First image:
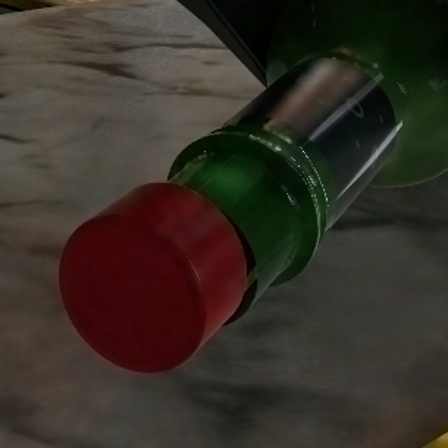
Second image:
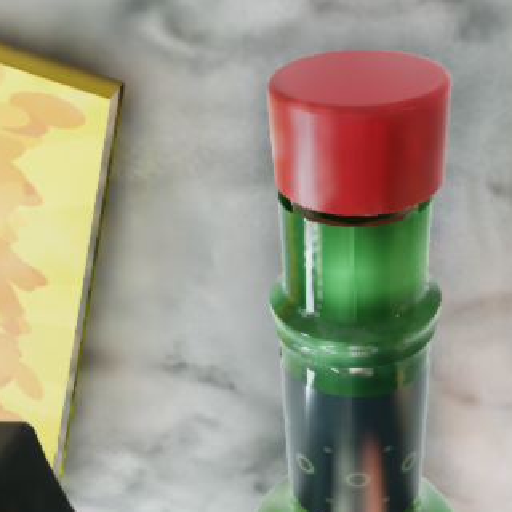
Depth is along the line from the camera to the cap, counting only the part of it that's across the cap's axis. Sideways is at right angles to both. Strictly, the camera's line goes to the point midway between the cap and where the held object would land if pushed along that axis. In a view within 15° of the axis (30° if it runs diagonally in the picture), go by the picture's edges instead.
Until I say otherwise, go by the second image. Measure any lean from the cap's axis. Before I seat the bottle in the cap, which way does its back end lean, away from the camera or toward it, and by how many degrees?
Toward the camera, by 4.2 degrees.
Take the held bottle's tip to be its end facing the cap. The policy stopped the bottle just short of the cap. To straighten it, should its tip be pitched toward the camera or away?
Its tip should be pitched toward the camera.
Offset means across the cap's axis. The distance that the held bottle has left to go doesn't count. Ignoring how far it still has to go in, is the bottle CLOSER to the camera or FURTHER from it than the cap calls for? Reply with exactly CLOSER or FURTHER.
FURTHER
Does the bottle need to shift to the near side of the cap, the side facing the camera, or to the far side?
near
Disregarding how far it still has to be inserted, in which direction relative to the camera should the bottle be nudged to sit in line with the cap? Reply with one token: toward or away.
toward
